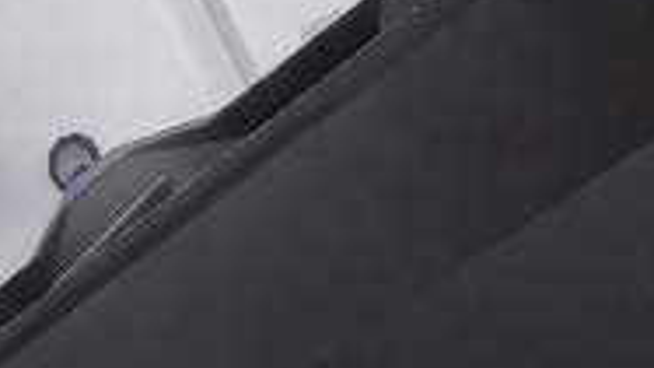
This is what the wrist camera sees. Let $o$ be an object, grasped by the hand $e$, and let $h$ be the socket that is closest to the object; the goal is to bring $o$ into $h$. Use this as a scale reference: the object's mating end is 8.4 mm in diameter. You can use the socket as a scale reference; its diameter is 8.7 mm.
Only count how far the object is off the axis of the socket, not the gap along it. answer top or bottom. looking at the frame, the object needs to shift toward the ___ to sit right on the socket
top
